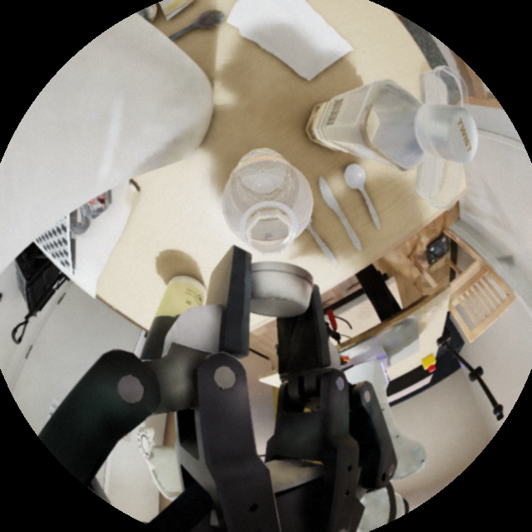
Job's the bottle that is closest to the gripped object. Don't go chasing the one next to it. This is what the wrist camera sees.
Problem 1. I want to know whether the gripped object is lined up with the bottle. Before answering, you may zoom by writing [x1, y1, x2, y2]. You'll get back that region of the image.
[200, 170, 350, 320]
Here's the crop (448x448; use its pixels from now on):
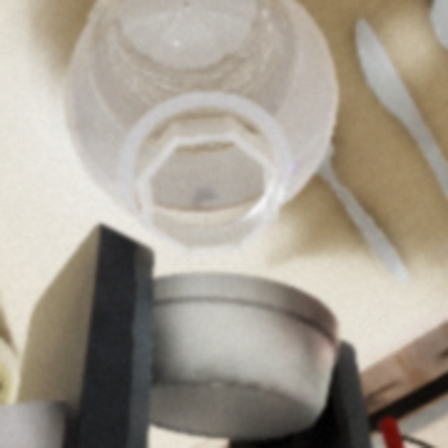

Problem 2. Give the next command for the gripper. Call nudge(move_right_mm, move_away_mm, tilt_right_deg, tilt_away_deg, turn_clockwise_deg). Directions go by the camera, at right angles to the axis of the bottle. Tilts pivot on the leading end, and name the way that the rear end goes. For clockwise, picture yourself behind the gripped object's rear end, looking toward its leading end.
nudge(0.3, -3.7, 11, -22, 0)

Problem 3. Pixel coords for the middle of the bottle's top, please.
[209, 198]

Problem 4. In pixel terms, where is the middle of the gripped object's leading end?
[223, 330]

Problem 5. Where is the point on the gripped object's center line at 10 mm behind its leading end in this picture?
[215, 402]

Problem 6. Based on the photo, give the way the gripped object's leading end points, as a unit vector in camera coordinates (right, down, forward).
[0.11, -0.86, 0.49]

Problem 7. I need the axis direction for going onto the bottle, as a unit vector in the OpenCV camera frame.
[-0.04, -0.61, 0.79]

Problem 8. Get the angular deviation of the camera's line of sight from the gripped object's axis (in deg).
64

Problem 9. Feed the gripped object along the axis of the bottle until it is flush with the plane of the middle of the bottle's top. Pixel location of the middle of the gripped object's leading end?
[210, 217]
